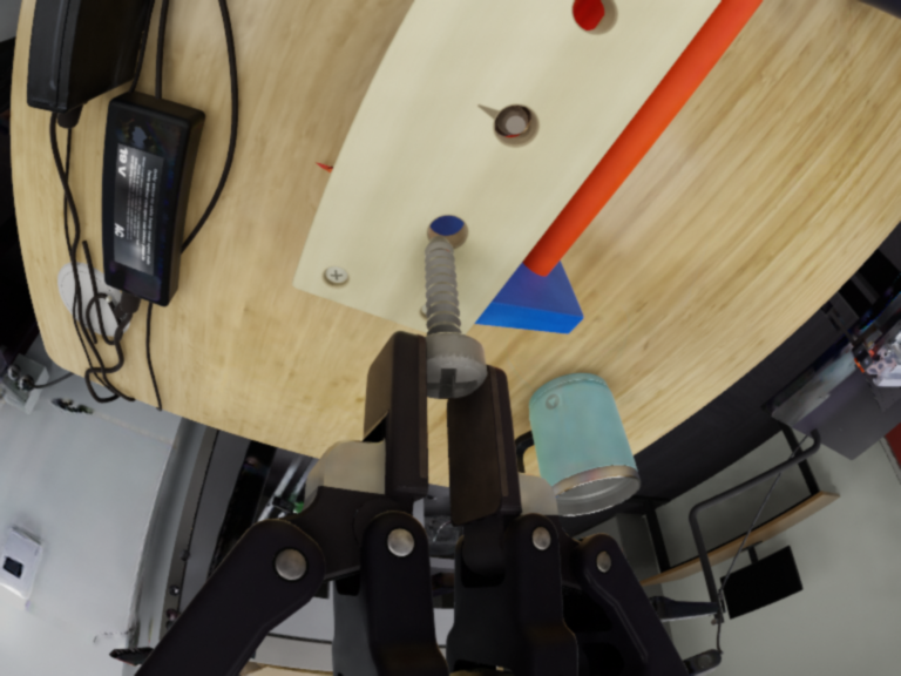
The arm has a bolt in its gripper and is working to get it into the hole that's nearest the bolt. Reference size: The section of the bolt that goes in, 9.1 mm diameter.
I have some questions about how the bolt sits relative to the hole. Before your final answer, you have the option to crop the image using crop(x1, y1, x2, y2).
crop(390, 190, 550, 350)
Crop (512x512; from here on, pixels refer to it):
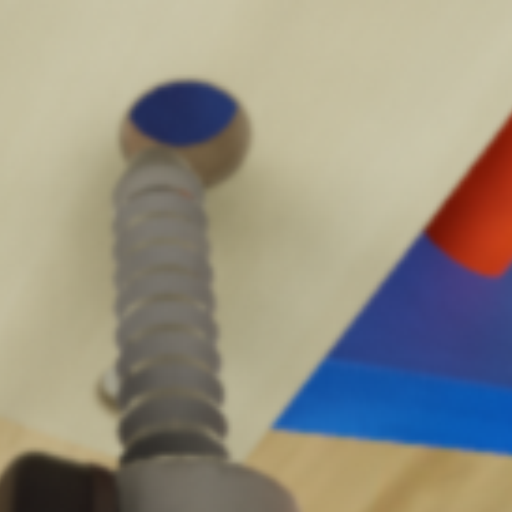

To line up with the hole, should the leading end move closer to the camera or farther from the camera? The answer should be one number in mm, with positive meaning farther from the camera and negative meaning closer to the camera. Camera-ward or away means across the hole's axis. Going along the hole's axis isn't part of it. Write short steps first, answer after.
Leading end at (156, 167), hole at (185, 137)
Gap along the axis ≈ 2.8 mm
Pushed straight in, it lands at (155, 152)
Its miss has a component of 13.1 px farther from the camera
Scale that way ≈ 8.55 px/mm
Offset = 13.1 / 8.55 = 1.5 mm
Answer: -1.5

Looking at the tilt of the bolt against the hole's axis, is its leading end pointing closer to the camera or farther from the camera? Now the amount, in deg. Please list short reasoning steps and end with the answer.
Leading end at (156, 167)
30 mm back along its center line: (171, 409)
If it were straight, that would be at (167, 367)
The difference has a component of 45.6 px farther from the camera
At about 9.14 px/mm, that's 45.6 / 9.14 = 5.0 mm
Its tail end leans asin(5.0 / 30) = 10° that way, so its leading end points closer to the camera
Answer: 10° closer

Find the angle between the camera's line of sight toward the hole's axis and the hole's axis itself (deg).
31

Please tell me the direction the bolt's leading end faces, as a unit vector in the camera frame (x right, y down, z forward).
[-0.06, -0.82, 0.57]
